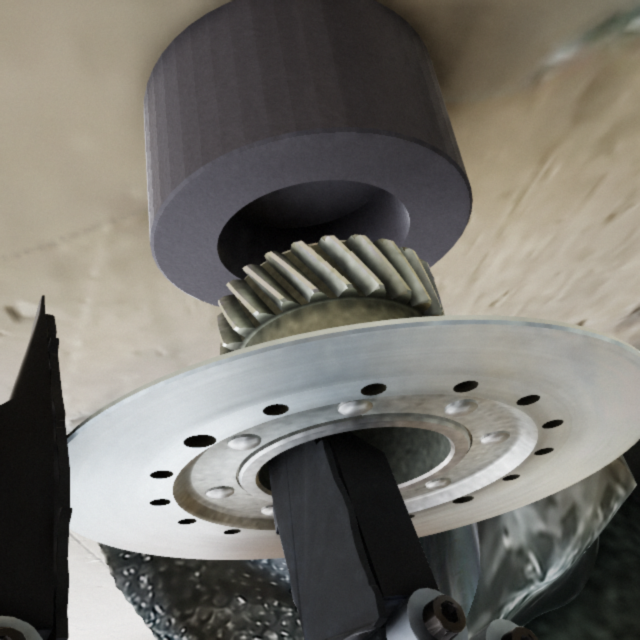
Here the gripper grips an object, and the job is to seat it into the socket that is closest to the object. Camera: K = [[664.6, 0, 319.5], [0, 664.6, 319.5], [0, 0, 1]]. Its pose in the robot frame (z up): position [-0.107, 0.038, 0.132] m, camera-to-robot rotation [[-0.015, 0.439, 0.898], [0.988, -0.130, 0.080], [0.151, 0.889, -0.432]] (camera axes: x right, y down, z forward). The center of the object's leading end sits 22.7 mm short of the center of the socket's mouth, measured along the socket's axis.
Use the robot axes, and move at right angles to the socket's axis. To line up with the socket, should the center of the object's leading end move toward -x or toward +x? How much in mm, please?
+x, 12.5 mm

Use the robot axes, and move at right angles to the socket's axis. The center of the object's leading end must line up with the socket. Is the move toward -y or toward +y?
+y

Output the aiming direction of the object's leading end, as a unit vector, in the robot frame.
[0.11, 0.01, -0.99]

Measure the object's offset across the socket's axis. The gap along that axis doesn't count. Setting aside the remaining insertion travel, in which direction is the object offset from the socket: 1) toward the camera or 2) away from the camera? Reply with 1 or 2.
1

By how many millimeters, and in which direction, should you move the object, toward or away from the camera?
12.6 mm away from the camera

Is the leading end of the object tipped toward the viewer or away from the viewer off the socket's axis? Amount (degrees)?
Away, 6.2 deg

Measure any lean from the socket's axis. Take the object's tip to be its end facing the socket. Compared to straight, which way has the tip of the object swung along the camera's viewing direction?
Away from the camera

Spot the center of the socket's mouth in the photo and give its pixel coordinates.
(314,241)

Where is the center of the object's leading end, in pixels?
(325,297)

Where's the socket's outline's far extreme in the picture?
(322,287)

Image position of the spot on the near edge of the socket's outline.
(304,182)

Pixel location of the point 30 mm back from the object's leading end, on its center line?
(347,423)

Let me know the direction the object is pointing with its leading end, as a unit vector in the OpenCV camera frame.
[-0.14, -0.84, 0.53]

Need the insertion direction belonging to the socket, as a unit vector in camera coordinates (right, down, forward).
[-0.15, -0.89, 0.43]

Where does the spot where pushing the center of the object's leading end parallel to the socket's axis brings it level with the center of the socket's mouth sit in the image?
(310,213)

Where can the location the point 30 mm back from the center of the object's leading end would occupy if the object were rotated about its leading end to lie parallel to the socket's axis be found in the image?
(348,428)

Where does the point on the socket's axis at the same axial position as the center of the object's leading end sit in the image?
(328,322)
